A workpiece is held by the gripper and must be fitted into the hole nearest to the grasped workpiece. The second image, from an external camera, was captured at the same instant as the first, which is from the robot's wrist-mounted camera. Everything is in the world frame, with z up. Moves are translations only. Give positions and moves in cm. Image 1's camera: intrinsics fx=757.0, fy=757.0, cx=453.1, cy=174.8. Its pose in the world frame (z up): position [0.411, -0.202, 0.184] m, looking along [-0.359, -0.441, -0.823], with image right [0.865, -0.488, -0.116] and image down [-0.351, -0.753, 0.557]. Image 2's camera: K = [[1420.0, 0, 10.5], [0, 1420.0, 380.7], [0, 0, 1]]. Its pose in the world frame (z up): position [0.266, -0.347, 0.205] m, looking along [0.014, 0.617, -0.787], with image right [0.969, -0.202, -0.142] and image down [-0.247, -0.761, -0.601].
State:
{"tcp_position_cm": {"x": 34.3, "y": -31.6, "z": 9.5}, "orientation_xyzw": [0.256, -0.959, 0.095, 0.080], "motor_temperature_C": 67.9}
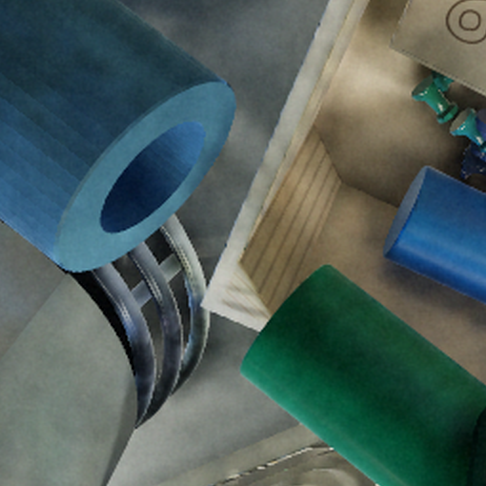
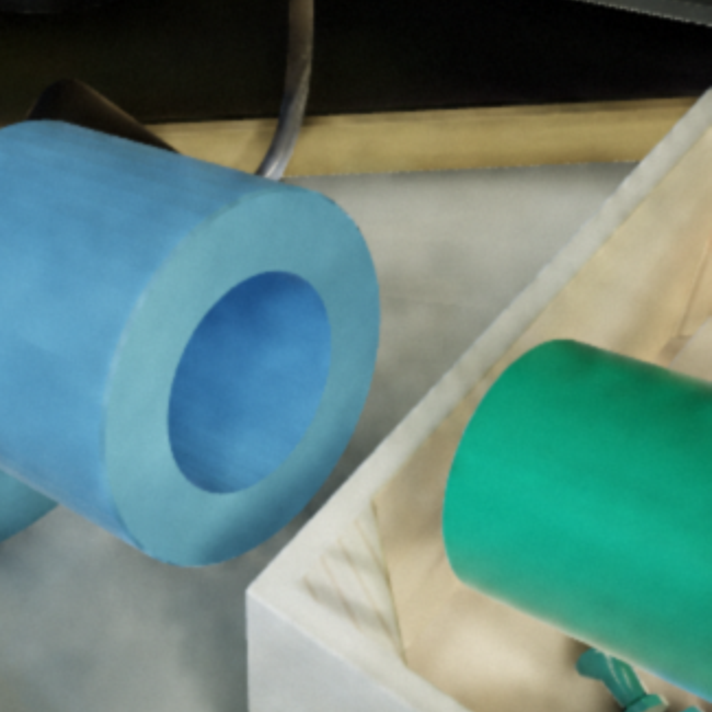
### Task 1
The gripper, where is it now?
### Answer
{"x": 34.3, "y": -31.6, "z": 9.5}
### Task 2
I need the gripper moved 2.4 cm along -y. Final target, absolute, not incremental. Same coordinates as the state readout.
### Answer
{"x": 34.3, "y": -34.0, "z": 9.5}
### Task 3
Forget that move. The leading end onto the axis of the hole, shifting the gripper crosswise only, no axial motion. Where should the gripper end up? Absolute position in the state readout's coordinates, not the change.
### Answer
{"x": 34.5, "y": -31.7, "z": 8.8}
